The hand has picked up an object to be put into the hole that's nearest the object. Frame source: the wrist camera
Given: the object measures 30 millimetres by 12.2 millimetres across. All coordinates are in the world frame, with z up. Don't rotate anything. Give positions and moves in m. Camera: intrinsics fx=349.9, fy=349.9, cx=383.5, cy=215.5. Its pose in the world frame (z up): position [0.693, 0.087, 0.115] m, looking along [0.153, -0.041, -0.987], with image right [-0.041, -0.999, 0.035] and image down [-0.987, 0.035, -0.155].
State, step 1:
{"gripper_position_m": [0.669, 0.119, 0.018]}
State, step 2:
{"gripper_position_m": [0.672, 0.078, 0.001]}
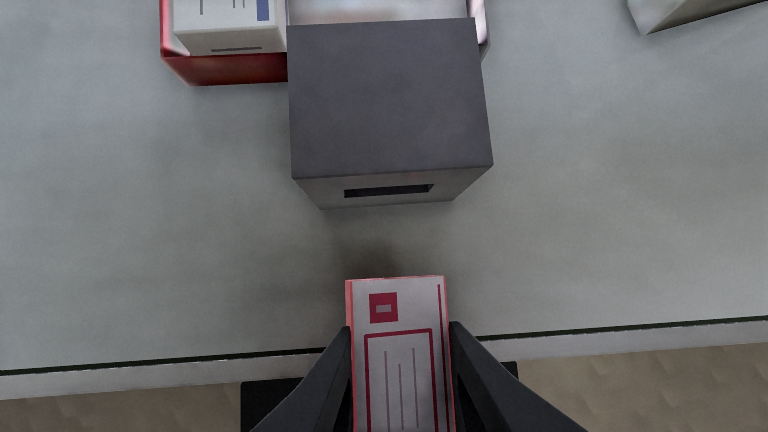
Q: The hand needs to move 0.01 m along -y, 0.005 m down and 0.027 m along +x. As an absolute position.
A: [0.699, 0.068, -0.004]

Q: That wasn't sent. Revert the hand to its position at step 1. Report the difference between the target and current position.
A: [-0.003, 0.041, 0.017]
